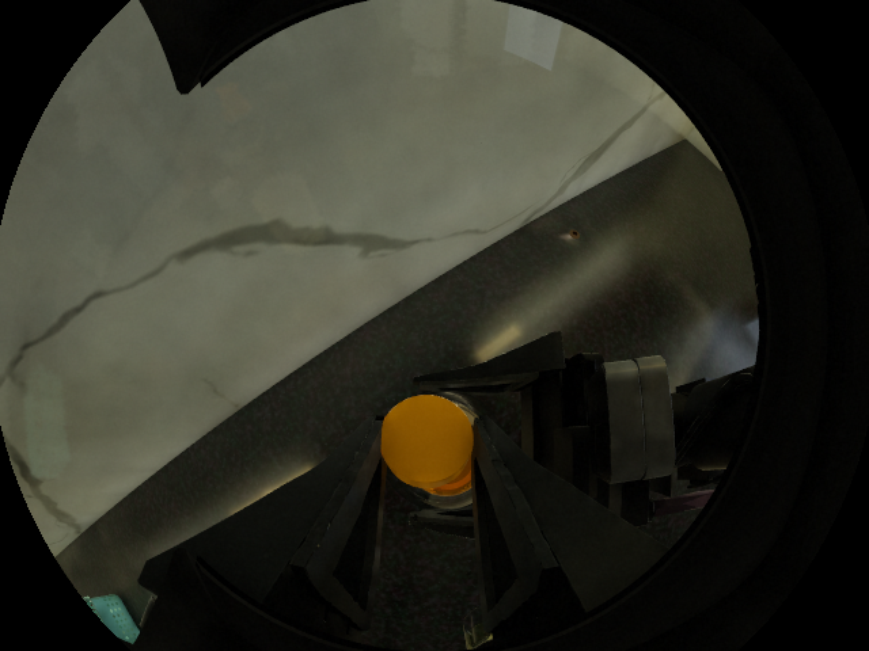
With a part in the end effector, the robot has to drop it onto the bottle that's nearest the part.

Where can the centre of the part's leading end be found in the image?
(426, 446)
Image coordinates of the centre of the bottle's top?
(447, 459)
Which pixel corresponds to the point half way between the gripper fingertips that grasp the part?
(428, 431)
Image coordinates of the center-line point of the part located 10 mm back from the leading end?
(426, 438)
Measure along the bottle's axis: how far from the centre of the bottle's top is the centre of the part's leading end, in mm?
Hard to tell from nearly end-on: roughly 0 to 8 mm. A look from the side would settle it.
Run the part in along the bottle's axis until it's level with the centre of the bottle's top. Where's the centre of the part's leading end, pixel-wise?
(427, 446)
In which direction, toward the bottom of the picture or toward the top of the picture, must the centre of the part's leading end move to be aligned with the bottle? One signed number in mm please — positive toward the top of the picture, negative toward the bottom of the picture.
-5.0
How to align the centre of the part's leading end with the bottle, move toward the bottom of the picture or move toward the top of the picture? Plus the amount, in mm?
down, 5.0 mm
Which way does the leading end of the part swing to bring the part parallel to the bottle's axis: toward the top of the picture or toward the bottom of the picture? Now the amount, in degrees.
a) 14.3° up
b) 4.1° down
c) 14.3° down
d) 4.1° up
a
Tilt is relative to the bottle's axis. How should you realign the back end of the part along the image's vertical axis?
Tilt it down
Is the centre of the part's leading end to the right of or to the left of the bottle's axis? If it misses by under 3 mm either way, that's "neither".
left
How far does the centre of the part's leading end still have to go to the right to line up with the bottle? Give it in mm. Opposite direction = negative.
7.2
